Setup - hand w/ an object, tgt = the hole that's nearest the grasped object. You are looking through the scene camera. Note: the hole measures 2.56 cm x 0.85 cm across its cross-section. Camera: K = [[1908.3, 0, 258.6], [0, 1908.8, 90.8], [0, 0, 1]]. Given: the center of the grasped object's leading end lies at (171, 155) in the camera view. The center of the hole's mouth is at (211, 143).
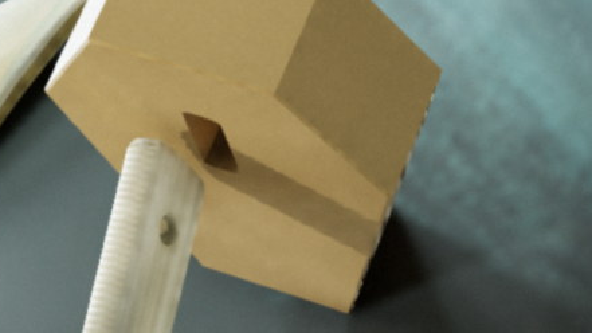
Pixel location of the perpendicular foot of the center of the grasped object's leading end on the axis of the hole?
(204, 159)
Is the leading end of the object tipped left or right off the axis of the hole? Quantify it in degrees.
8.6° left
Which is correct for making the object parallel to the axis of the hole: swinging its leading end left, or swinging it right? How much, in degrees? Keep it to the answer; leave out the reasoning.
8.6° right
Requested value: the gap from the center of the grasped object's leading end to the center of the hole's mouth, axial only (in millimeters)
4
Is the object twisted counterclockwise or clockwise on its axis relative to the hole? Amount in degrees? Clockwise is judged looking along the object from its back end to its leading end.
12.8° counterclockwise
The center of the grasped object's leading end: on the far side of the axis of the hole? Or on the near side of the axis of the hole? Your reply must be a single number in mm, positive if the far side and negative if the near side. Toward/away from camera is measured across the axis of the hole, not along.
+6
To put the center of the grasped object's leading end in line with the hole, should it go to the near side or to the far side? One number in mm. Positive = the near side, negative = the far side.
+6
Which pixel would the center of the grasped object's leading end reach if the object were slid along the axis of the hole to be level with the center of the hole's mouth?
(178, 140)
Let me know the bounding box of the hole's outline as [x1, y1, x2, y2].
[180, 110, 241, 175]
